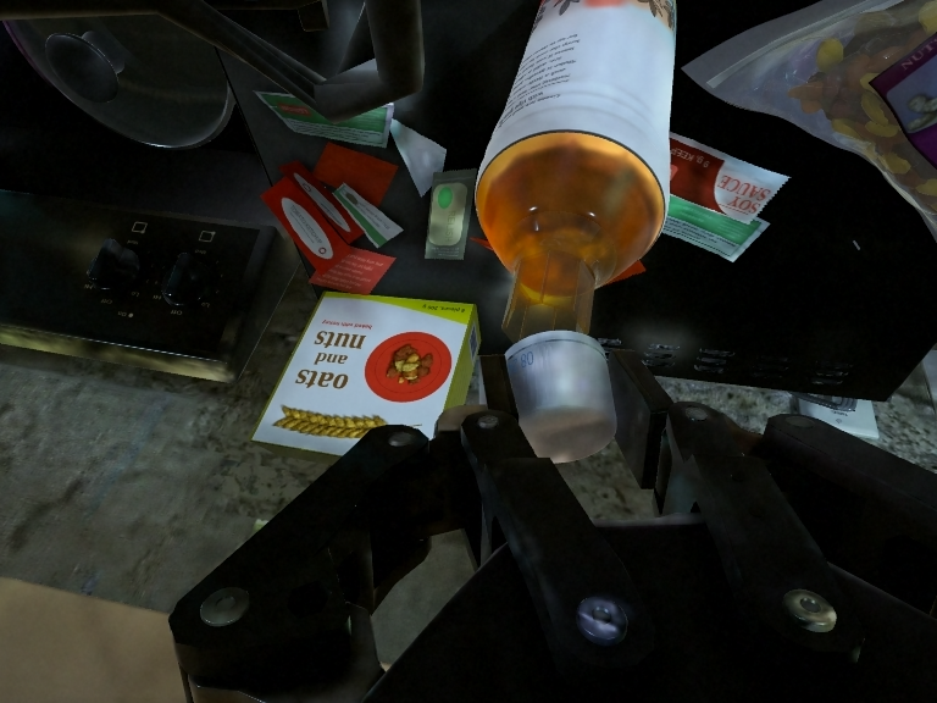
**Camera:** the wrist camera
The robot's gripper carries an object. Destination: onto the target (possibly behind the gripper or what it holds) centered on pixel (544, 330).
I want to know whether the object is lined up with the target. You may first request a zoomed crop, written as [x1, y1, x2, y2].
[460, 290, 660, 490]
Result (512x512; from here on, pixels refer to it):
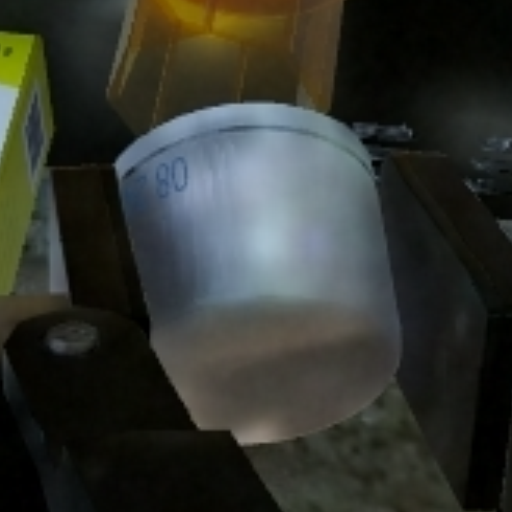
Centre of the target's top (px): [215, 104]
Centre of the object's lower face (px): [236, 192]
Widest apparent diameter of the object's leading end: 273 px
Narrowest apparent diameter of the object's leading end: 165 px
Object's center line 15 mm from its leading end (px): [251, 302]
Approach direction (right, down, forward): [0.20, -0.78, 0.60]
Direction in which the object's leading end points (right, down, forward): [-0.02, -0.77, 0.64]

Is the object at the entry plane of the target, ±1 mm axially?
No
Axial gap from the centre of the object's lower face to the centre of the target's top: 7.9 mm
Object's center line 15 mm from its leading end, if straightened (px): [220, 303]
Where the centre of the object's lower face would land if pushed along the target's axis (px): [244, 138]

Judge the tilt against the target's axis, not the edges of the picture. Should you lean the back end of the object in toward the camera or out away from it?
away

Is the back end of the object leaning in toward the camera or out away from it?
toward

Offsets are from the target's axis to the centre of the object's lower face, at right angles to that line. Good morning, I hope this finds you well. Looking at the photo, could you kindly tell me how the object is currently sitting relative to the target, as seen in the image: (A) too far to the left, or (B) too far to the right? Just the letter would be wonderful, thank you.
B

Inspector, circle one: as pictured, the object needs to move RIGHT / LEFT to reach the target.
Left

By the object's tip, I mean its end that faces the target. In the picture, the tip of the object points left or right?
left

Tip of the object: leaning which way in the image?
Left

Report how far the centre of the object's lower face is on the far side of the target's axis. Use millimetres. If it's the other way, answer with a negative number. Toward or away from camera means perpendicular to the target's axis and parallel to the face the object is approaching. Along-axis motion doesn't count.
5.4

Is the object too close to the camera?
No.
